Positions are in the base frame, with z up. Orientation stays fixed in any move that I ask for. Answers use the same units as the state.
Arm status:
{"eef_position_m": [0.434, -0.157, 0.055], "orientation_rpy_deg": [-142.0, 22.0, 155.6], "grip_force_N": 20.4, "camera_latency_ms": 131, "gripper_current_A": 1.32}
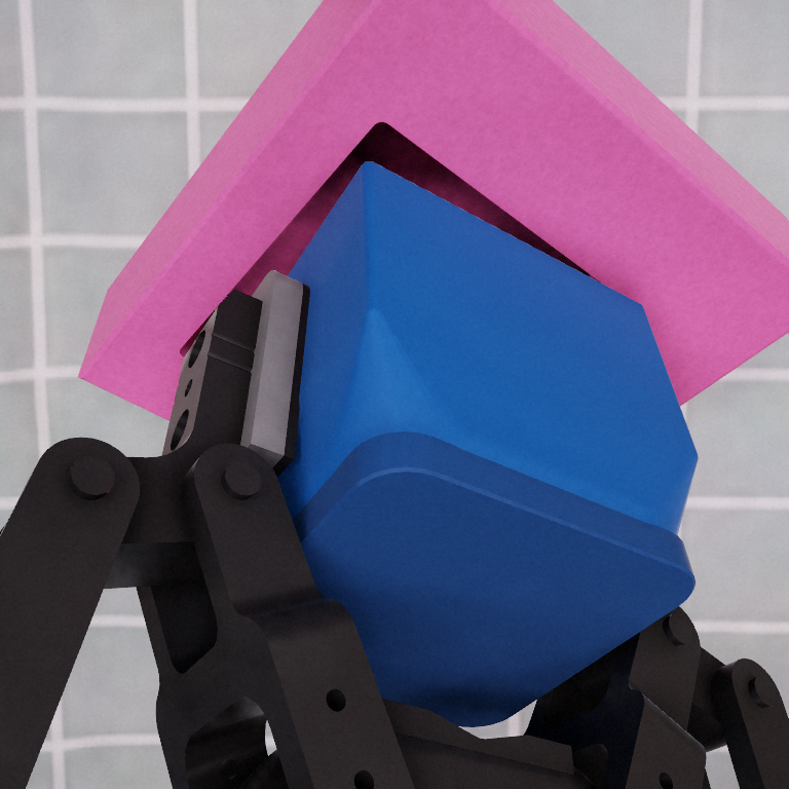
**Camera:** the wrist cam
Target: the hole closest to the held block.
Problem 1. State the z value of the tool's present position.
0.055
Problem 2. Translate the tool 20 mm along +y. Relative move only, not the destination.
[0.000, 0.020, 0.000]
